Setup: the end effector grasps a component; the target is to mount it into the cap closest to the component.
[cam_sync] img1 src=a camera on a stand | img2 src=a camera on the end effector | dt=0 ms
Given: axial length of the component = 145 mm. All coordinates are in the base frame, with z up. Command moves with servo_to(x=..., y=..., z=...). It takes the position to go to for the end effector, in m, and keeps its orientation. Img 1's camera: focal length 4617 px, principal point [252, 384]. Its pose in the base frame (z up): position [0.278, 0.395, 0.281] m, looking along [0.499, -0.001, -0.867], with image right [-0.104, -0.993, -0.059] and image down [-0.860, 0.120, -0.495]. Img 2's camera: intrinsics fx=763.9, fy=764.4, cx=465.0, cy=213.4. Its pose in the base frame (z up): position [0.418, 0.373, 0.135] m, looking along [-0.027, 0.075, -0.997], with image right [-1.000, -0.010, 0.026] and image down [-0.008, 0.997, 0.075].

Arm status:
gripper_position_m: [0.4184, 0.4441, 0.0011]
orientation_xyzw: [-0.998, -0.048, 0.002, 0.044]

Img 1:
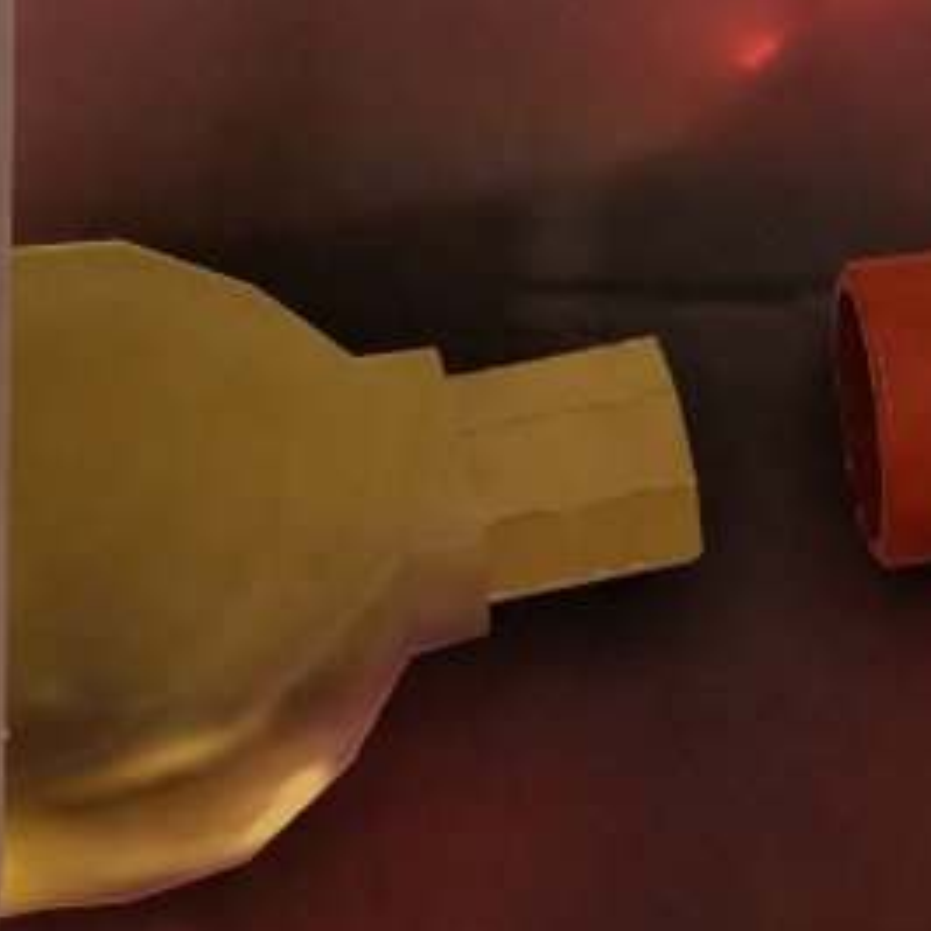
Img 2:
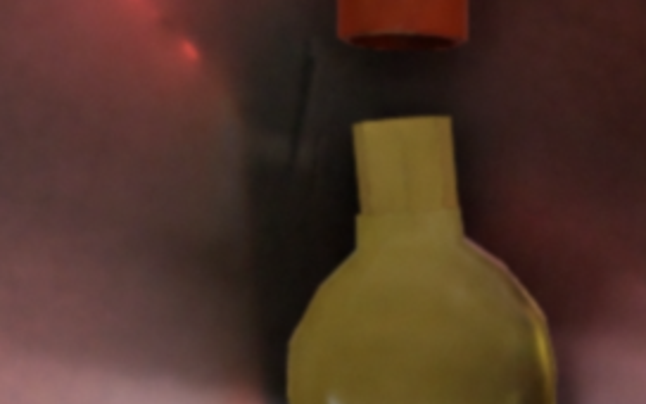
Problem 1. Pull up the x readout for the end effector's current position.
0.4184 m
